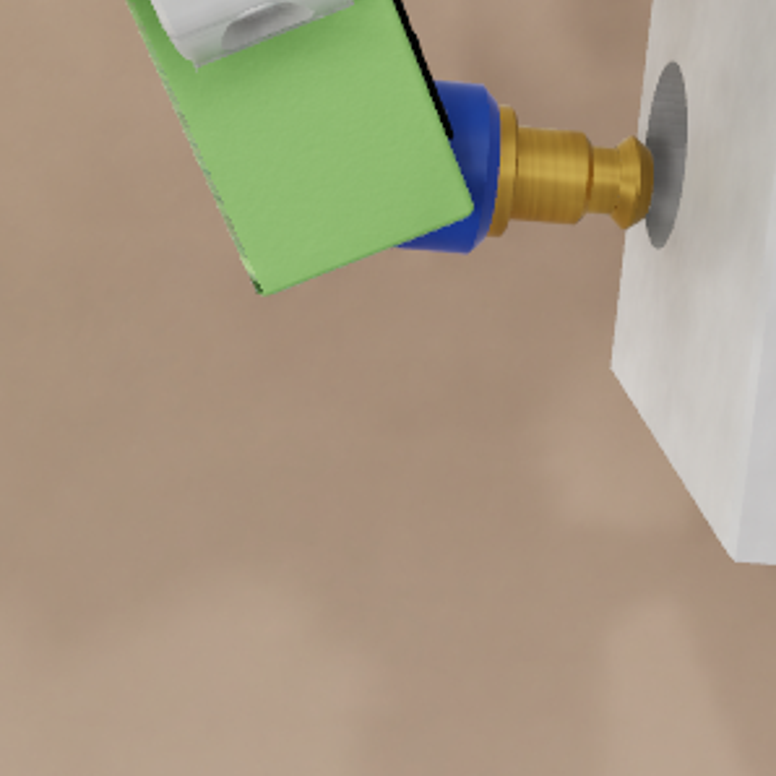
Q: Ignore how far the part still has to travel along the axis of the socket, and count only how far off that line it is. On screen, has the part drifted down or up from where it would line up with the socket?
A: Down
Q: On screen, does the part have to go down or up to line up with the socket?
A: Up
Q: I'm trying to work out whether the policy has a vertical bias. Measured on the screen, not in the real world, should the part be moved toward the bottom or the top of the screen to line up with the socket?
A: Top
